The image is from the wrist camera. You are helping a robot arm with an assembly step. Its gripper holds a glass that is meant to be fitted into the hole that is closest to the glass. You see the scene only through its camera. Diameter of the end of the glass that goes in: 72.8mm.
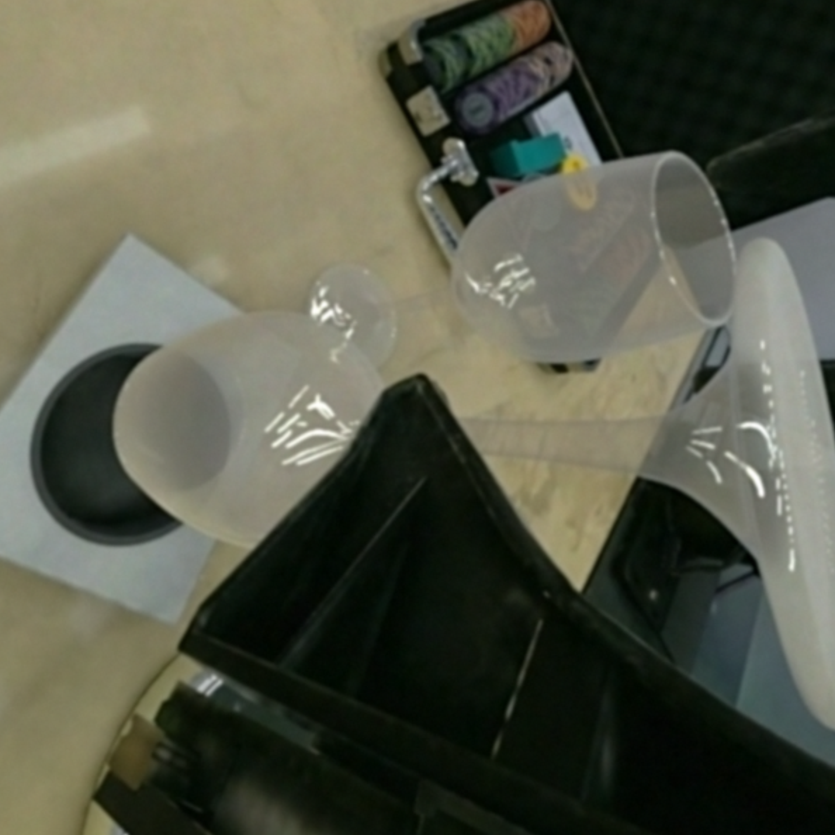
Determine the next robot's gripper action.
Tilt the glass's back end 9° towards the camera, pivoting on its leading end. Move the glass 10 mm down in the image and 15 mm towards the camera. Then push it straight in.
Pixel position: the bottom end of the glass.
(186, 418)
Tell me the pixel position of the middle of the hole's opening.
(140, 440)
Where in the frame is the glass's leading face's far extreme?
(246, 423)
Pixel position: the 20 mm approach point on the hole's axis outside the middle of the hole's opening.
(154, 442)
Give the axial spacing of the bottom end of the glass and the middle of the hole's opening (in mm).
9 mm
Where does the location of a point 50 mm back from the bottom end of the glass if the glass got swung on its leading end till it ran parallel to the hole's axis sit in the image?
(237, 419)
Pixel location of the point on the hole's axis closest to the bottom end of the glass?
(146, 441)
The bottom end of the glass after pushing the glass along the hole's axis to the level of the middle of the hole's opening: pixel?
(178, 417)
